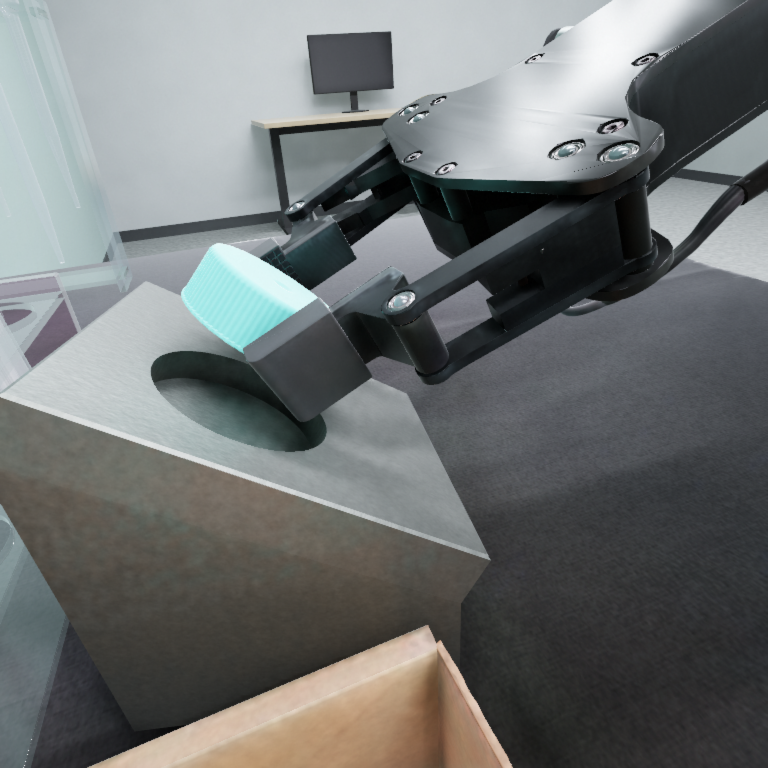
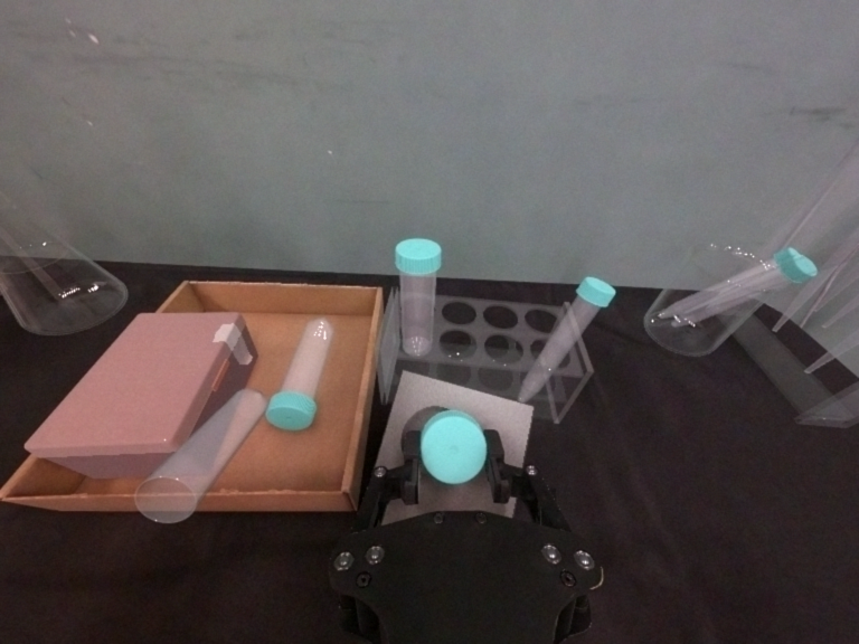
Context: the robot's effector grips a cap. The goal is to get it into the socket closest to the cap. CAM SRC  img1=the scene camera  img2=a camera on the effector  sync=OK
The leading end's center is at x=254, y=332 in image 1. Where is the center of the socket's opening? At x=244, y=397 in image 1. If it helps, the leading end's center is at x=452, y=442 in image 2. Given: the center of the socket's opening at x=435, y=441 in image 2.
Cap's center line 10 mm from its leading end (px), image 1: x=277, y=295
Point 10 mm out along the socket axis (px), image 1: x=262, y=358
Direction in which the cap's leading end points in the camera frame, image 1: [-0.57, 0.79, 0.22]
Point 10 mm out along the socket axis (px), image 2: x=435, y=444
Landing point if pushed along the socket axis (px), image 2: x=450, y=439
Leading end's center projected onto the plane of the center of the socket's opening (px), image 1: x=233, y=377
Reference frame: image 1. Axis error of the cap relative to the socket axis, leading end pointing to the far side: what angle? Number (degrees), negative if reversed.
-1
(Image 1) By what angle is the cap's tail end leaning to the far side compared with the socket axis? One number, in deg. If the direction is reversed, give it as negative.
1
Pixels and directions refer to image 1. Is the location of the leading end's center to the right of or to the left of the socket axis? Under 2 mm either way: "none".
Left
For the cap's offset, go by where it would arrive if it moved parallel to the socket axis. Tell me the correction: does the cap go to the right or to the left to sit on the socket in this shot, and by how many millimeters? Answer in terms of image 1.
To the right, 4.0 millimeters
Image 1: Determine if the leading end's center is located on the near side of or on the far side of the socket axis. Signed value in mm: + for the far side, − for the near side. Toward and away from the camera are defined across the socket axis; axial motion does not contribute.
8.1
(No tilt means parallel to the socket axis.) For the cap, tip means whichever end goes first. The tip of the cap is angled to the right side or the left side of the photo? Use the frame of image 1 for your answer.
It is angled to the left side.
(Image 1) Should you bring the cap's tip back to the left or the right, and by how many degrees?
The right, 7°
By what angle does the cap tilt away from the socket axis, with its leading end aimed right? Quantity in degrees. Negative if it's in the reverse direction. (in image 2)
1
